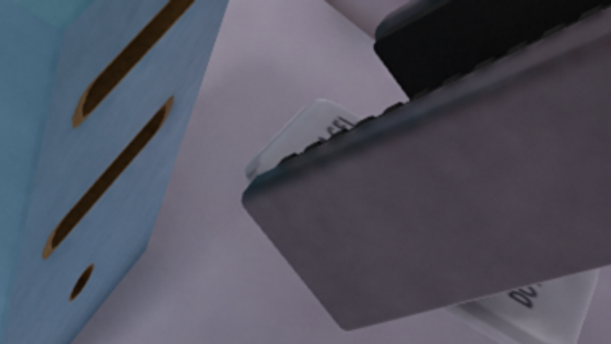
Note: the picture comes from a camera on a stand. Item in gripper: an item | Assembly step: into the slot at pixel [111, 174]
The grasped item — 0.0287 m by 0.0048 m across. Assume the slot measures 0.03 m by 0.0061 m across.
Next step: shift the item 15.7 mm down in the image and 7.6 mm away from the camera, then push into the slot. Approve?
No. Turn the item 19° counterclockwise, as seen from its rear end. Then make that move, and guide it straight in.
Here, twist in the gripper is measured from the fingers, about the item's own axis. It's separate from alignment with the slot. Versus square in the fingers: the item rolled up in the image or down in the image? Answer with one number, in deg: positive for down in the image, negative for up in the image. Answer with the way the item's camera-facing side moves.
-18
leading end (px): [275, 135]
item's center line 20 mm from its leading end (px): [410, 213]
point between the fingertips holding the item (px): [381, 160]
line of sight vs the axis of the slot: 77°
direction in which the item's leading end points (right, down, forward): [-0.85, -0.52, 0.11]
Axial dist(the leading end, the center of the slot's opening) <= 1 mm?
no
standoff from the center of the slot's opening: 17.7 mm
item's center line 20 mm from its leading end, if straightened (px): [409, 215]
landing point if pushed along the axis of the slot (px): [159, 65]
